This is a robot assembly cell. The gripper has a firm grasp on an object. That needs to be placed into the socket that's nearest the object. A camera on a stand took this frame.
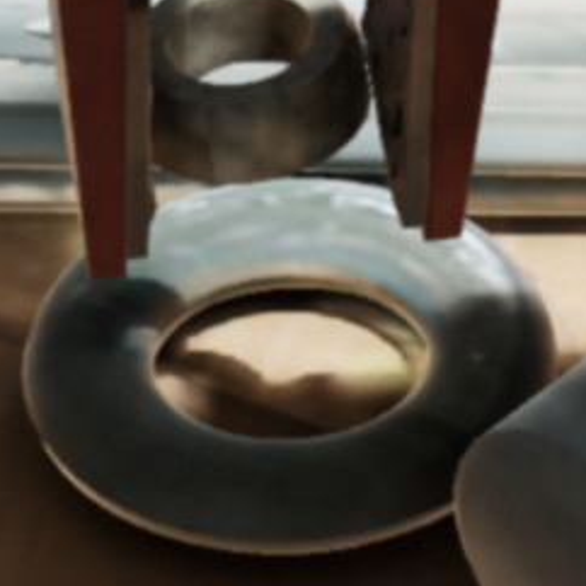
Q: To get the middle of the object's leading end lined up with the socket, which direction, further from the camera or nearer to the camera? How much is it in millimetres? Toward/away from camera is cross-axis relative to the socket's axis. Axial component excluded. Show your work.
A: Lower end at (250, 106), socket at (288, 325)
Gap along the axis ≈ 32.6 mm
Pushed straight in, it lands at (264, 371)
Its miss has a component of 44.5 px nearer to the camera
Scale that way ≈ 6.73 px/mm
Offset = 44.5 / 6.73 = 6.6 mm
Answer: 6.6 mm further
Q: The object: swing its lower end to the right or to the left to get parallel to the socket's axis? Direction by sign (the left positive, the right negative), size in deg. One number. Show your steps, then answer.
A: Lower end at (250, 106)
10 mm back along its center line: (236, 23)
If it were straight, that would be at (245, 22)
The difference has a component of 9.1 px to the left
At about 10.8 px/mm, that's 9.1 / 10.8 = 0.8 mm
Its tail end leans asin(0.8 / 10) = 5° that way, so its lower end points to the right
Answer: 5
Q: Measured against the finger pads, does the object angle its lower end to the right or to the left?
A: right
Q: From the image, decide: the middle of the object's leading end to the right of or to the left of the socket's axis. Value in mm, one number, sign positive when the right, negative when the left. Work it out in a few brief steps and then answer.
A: Lower end at (250, 106), socket at (288, 325)
Gap along the axis ≈ 32.6 mm
Pushed straight in, it lands at (264, 371)
Its miss has a component of 26.6 px to the left
Scale that way ≈ 10.37 px/mm
Offset = 26.6 / 10.37 = 2.6 mm
Answer: -2.6
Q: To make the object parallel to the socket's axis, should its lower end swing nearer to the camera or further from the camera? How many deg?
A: 1° further
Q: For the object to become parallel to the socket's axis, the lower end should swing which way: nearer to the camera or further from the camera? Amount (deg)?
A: 1° further
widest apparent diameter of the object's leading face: 245 px
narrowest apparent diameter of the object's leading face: 150 px
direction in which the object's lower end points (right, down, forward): [0.09, 0.78, 0.62]
